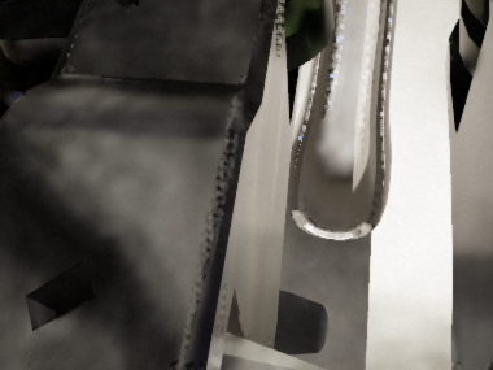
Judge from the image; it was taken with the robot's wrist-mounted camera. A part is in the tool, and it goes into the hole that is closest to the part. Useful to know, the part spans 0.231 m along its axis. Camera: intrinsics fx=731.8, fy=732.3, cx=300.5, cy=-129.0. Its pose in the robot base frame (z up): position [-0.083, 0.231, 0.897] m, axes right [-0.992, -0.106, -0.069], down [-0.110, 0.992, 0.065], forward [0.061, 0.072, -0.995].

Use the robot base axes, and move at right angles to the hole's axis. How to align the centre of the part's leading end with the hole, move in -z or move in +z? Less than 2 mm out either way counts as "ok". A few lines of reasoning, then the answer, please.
Move right ≈ -10.5 mm, along [-1.00, -0.01, -0.01]
Move away from the camera ≈ -10.5 mm, along [0.01, -0.47, -0.88]
z: -10.5 × -0.01 + -10.5 × -0.88 = 9.3 mm
Answer: +z

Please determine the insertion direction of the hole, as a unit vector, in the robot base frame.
[0.00, 0.88, -0.47]

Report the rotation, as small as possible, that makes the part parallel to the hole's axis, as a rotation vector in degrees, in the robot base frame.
[1, 0, 0]

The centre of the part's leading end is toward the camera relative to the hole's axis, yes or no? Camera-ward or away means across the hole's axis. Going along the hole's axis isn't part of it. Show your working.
Leading end at (331, 224), hole at (271, 320)
Gap along the axis ≈ 20.3 mm
Pushed straight in, it lands at (324, 278)
Its miss has a component of 49.0 px away from the camera
Scale that way ≈ 4.68 px/mm
Offset = 49.0 / 4.68 = 10.5 mm
Answer: no

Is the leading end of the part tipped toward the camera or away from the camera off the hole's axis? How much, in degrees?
1° away

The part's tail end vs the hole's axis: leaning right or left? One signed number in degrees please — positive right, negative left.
0

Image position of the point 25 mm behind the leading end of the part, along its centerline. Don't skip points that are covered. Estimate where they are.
(340, 150)

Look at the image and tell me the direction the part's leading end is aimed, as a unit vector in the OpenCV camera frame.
[-0.05, 0.83, 0.55]
